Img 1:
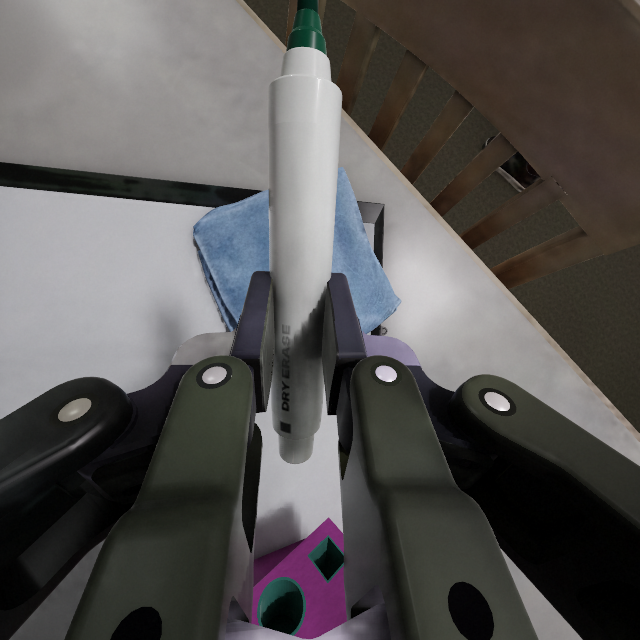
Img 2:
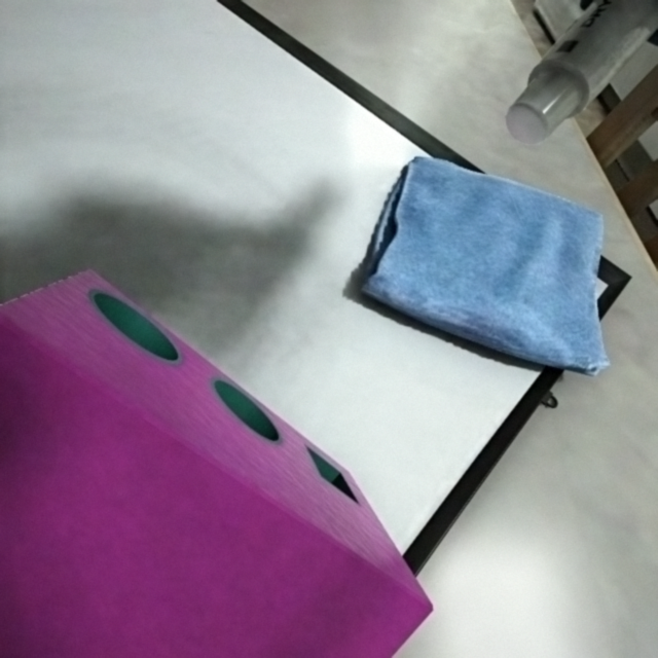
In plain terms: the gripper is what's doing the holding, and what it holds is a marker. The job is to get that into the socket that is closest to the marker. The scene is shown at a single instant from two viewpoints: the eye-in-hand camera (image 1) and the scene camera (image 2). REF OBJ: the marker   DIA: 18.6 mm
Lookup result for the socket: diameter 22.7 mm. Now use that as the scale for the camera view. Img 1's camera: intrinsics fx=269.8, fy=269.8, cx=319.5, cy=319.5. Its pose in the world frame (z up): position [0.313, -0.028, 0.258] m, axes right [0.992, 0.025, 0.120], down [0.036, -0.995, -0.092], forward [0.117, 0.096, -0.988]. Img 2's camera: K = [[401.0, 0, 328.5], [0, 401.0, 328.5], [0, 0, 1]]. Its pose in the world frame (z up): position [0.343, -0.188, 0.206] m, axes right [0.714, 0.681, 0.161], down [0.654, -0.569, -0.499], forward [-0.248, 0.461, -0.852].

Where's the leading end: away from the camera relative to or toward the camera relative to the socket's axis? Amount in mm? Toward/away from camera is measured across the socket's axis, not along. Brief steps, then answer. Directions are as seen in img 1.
Img 1: leading end at [295, 451], socket at [281, 606]
Img 2: leading end at [524, 126], socket at [247, 409]
Let g be the gap along the axis, d the offset away from img 1's camera, and s the offset to the right in img 1
s ≈ 2.7 mm
In img 1 it looks 41.3 mm out along the axis: 0.39 g + 0.92 d - 0.02 s = 41.3
In img 2 it looks 104.4 mm out along the axis: 0.97 g + 0.22 d - 0.07 s = 104.4
Solving: g = 108.0 mm, d = -0.8 mm
So: 0.8 mm toward
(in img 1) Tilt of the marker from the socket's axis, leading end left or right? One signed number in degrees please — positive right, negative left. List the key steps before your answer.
Leading end at [295, 451]
50 mm back along its center line: [299, 332]
If it were straight, that would be at [302, 333]
The difference has a component of 3.6 px left
At about 3.07 px/mm, that's 3.6 / 3.07 = 1.2 mm
Its back end leans asin(1.2 / 50) = 1° that way, so its leading end points right
So: 1
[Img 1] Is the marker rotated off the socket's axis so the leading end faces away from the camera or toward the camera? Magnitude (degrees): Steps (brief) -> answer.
If it were straight, the marker would be seen about 44° from end-on
It's seen about 45° from end-on
Its back end leans 45 - 44 = 1° away from the camera, so its leading end points toward the camera
So: 1° toward
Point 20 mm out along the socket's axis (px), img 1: [282, 584]
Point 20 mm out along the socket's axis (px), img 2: [298, 354]
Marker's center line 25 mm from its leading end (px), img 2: [581, 63]
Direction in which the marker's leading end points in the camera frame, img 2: [-0.67, 0.74, -0.07]
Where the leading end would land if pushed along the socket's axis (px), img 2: [253, 417]
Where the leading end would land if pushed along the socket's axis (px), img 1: [286, 607]
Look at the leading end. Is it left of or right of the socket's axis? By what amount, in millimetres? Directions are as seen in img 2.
2.4 mm right
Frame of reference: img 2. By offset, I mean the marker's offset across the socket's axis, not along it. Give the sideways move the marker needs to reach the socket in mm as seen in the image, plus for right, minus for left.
-2.4 mm
